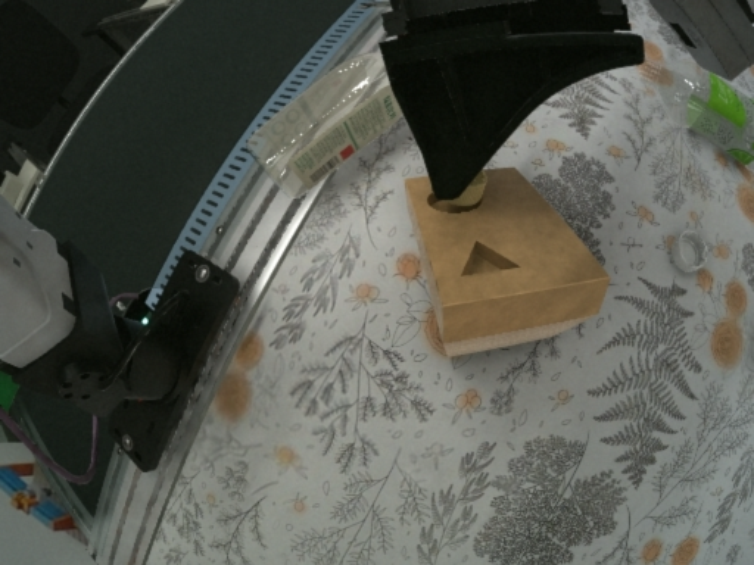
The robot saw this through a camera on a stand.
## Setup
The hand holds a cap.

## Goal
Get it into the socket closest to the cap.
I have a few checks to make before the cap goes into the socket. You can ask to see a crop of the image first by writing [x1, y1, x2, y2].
[360, 120, 510, 270]
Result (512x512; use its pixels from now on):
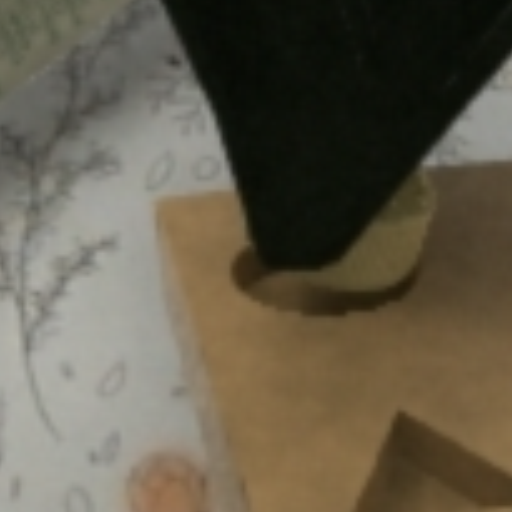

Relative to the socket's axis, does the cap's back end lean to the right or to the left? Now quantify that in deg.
15 degrees right

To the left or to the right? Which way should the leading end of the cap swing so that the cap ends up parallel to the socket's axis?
right

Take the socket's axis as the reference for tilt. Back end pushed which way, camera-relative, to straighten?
Away from the camera.

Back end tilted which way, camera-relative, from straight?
Toward the camera.
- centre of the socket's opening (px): (325, 267)
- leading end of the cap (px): (326, 242)
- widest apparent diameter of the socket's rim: 189 px
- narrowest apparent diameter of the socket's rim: 89 px
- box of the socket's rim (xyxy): [230, 225, 420, 315]
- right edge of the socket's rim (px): (420, 266)
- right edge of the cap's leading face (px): (411, 260)
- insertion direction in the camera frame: [0.14, 0.75, 0.64]
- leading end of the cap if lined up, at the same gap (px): (324, 243)
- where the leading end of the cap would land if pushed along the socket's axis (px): (327, 266)
